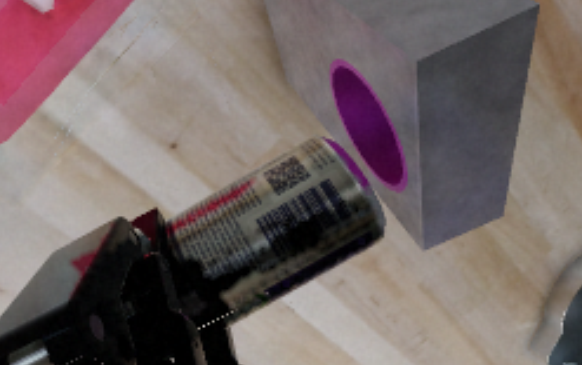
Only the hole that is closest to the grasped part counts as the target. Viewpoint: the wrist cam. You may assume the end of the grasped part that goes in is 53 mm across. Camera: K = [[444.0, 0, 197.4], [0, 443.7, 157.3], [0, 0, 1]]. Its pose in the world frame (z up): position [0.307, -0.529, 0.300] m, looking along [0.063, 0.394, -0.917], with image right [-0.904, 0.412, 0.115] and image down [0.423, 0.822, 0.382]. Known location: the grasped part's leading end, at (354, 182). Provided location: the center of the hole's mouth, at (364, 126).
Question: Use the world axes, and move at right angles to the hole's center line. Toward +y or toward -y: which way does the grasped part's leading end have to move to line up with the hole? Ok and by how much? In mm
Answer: 16.6 mm -y

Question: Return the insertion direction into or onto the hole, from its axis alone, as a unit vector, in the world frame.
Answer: [-1.00, 0.00, 0.00]

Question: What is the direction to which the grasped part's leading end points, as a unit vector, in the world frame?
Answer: [-1.00, -0.08, -0.04]

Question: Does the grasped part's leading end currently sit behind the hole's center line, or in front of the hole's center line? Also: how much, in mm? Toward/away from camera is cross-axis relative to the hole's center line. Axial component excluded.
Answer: Unclear from this view: probably between 11.0 mm in front and 4.0 mm behind. I'd look again from closer, or from another side.

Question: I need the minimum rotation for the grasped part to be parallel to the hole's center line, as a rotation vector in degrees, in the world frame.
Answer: [0, 3, -4]

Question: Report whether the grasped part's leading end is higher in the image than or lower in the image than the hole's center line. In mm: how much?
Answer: 20.2 mm lower

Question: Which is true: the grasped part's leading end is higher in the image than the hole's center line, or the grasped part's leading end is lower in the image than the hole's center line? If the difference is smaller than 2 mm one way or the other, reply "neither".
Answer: lower

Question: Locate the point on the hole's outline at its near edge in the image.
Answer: (383, 113)

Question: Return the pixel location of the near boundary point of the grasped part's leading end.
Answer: (368, 179)

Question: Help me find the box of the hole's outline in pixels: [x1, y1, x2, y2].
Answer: [332, 66, 402, 185]

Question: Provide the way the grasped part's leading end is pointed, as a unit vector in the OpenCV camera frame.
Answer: [0.86, -0.50, -0.05]

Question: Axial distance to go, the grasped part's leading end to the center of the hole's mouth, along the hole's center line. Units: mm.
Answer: 15.1 mm

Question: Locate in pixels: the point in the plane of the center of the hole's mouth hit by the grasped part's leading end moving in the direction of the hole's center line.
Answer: (387, 167)

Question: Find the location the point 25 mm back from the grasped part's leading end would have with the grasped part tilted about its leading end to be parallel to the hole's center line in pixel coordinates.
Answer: (301, 206)
